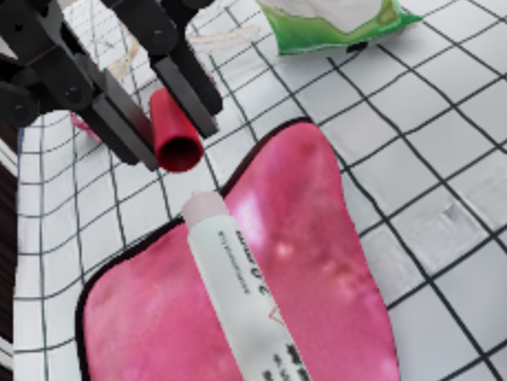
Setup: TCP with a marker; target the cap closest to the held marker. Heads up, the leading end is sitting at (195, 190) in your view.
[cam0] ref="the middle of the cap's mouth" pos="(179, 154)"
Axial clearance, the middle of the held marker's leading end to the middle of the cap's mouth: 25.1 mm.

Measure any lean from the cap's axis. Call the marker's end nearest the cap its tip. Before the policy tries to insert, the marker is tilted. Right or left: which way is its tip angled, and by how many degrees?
Left, 5 degrees
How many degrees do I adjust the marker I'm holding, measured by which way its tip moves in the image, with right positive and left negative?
5°
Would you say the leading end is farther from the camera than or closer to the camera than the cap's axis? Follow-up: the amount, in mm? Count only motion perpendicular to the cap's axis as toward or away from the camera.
Closer, 4.0 mm
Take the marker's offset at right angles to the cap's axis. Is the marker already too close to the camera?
Yes
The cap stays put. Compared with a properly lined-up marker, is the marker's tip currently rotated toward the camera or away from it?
The tip is rotated 14° toward the camera.
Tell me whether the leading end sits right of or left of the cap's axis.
Right
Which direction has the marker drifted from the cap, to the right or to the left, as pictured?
It has drifted to the right.
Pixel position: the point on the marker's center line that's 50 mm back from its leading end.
(259, 338)
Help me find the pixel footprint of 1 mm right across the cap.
3.0
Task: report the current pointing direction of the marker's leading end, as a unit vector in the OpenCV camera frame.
[-0.40, -0.75, 0.53]
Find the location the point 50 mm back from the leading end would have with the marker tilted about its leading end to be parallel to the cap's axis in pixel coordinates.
(235, 321)
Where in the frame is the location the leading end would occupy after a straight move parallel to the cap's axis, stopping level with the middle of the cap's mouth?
(182, 143)
